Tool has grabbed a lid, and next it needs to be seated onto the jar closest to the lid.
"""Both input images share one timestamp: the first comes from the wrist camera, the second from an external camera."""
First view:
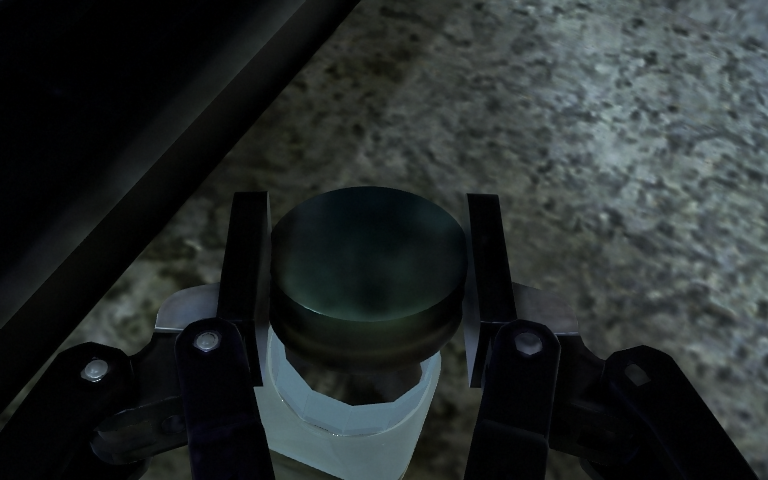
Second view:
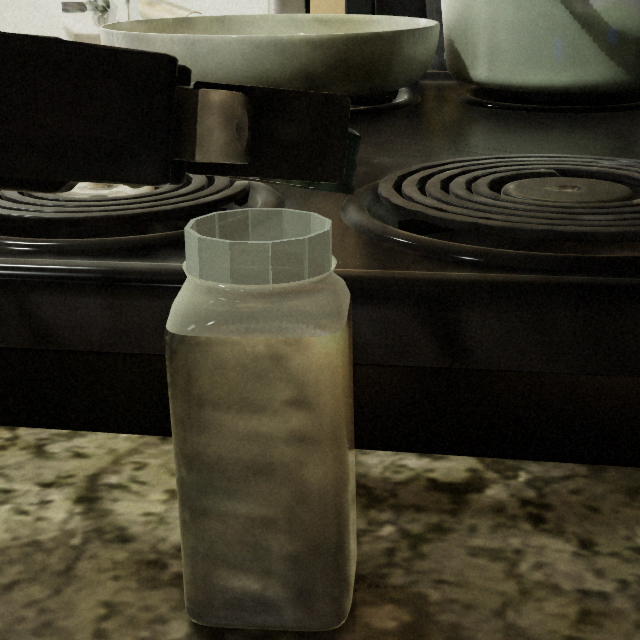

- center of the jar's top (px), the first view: (358,335)
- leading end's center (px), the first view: (366,298)
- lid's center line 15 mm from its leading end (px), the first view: (366,248)
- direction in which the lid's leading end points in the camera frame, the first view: [-0.02, 0.76, 0.64]
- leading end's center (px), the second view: (269,182)
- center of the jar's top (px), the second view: (258,224)
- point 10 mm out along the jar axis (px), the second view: (257,186)
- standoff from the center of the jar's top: 10.8 mm
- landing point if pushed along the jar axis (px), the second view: (269,223)
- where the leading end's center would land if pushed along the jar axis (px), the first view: (357,324)
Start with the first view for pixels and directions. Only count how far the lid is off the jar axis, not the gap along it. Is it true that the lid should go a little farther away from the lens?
No
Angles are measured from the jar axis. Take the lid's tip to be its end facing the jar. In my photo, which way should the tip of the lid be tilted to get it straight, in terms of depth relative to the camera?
Away from the camera
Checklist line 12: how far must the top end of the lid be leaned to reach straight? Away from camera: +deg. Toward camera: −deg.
-9°
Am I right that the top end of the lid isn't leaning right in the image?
Yes
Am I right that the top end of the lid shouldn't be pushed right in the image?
No
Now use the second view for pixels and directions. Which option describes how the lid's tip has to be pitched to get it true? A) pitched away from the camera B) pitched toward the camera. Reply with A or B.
A
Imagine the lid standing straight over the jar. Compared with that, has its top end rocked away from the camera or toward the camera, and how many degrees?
Away from the camera, 12 degrees.
